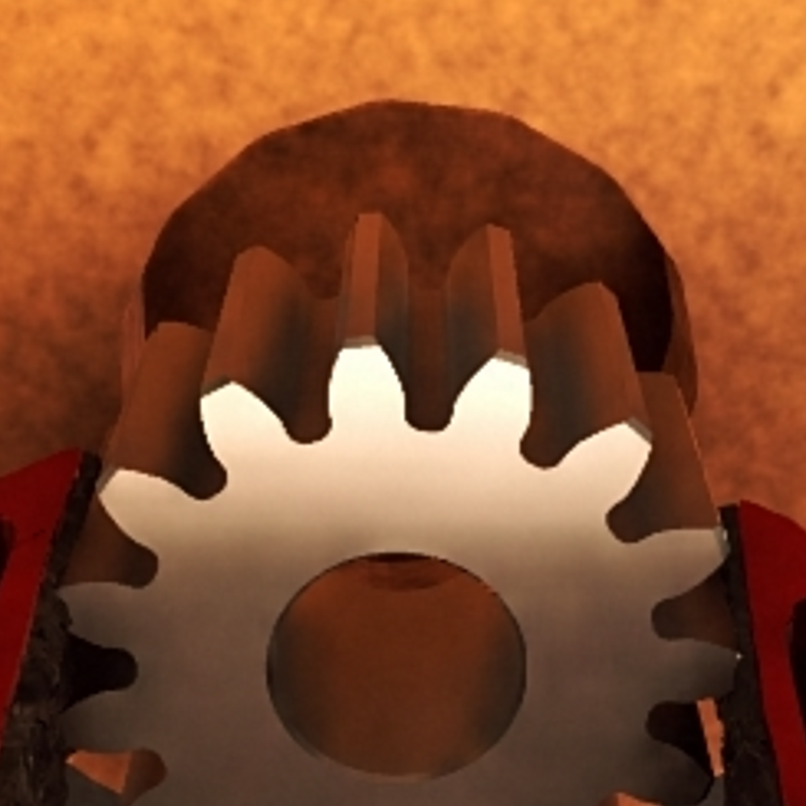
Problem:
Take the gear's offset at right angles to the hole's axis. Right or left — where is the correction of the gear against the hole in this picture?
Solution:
Right
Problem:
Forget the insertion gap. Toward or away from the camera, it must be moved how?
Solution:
Toward the camera
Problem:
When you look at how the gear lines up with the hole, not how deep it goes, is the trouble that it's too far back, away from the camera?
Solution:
Yes
